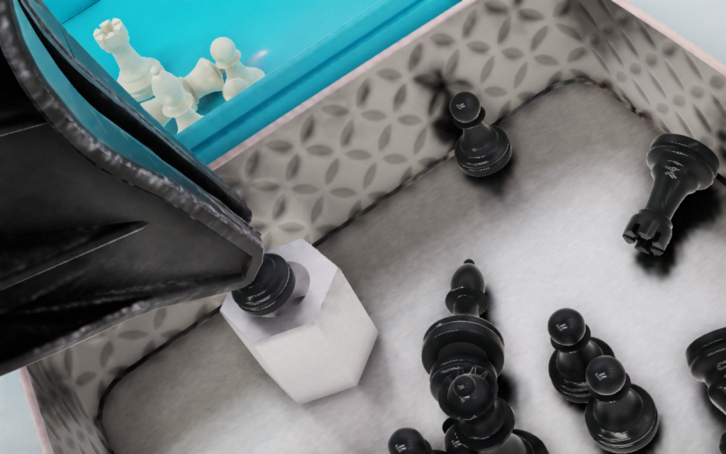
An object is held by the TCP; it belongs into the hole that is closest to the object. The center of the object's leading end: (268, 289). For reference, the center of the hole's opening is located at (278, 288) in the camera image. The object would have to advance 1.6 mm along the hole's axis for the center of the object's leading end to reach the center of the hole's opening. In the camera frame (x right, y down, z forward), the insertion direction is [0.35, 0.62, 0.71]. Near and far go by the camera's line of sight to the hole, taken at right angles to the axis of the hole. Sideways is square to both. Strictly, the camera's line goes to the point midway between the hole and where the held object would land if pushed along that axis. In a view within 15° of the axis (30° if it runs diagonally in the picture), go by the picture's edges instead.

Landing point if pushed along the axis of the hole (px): (270, 293)
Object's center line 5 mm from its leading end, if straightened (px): (259, 277)
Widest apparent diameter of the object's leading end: 65 px
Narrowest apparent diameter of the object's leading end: 44 px
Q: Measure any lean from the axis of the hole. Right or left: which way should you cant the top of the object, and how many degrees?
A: Right, 4 degrees
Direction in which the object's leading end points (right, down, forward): [0.42, 0.59, 0.69]
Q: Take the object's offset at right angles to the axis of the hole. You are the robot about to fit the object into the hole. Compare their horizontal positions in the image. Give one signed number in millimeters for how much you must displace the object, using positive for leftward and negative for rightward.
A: -2 mm
